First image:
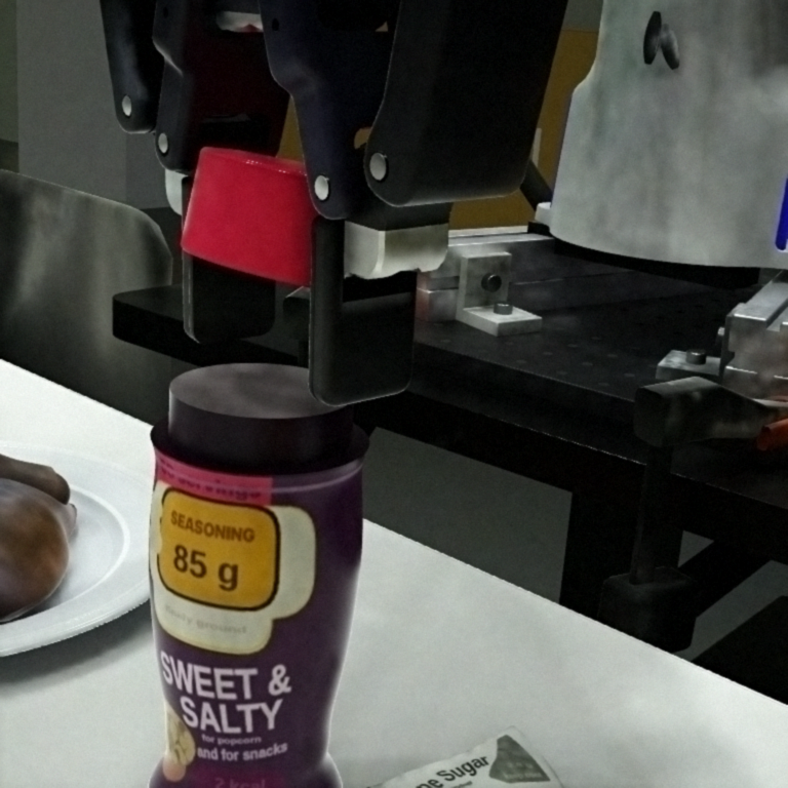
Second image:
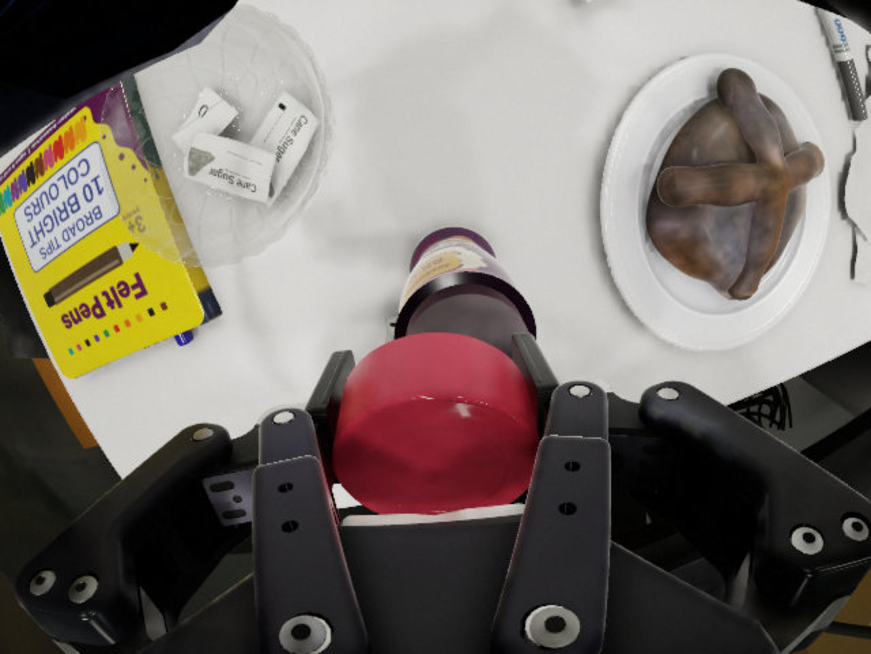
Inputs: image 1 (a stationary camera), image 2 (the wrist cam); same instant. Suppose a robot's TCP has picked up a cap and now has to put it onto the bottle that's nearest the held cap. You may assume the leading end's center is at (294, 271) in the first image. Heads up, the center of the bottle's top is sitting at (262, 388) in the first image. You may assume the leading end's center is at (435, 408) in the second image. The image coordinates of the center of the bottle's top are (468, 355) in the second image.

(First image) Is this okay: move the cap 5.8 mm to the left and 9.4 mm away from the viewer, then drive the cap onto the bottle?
Not yet. Swing the cap's rear end 10 degrees to the left and 6 degrees toward the viewer, pivoting on its leading end. Then make that move, and push it straight on.
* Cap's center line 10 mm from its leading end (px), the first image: (304, 225)
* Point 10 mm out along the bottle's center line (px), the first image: (264, 346)
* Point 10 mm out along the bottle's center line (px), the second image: (471, 370)
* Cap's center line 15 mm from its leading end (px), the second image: (436, 451)
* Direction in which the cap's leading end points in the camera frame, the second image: [-0.02, -0.55, 0.83]
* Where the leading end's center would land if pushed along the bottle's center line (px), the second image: (434, 358)
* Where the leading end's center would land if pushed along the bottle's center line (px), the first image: (288, 402)
